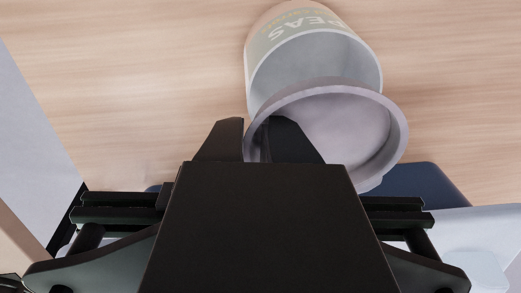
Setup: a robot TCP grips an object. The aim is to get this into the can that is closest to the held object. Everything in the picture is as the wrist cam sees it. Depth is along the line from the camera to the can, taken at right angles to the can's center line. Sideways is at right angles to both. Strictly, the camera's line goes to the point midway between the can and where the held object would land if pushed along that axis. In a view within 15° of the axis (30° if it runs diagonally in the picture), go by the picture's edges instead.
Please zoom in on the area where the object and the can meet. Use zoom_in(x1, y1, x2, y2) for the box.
zoom_in(130, 10, 410, 290)
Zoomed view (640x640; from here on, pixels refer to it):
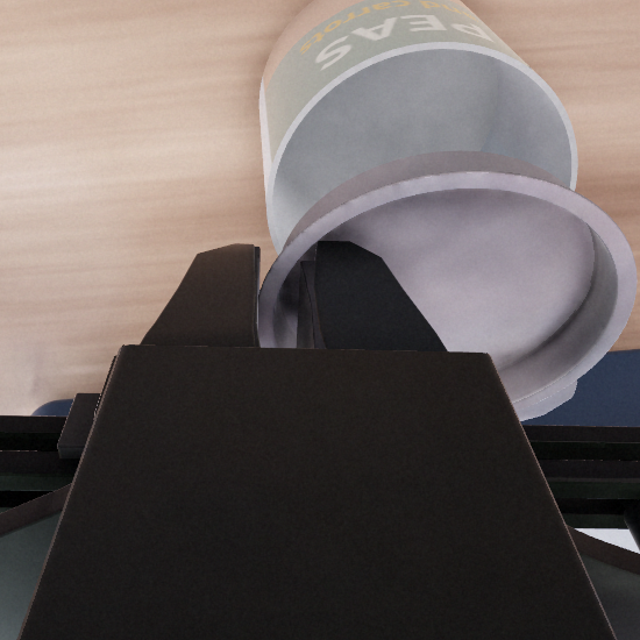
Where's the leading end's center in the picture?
[432, 284]
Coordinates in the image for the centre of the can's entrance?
[421, 202]
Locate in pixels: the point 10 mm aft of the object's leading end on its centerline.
[440, 323]
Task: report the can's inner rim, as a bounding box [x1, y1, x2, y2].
[272, 49, 571, 320]
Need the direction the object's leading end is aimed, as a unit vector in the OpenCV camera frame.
[-0.01, -0.73, 0.68]
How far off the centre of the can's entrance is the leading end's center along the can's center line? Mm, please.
18 mm
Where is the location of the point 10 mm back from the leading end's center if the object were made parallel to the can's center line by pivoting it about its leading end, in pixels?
[445, 316]
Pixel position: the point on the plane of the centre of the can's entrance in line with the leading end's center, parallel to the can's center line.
[413, 236]
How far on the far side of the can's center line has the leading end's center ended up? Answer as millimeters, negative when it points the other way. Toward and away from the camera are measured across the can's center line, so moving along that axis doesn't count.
7
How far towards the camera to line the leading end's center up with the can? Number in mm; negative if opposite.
7
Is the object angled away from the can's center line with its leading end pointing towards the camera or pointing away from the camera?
towards
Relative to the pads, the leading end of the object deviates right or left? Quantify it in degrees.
0 degrees
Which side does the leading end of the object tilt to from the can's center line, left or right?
right
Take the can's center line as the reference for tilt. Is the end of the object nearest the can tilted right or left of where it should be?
right
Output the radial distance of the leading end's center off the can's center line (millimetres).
8 mm
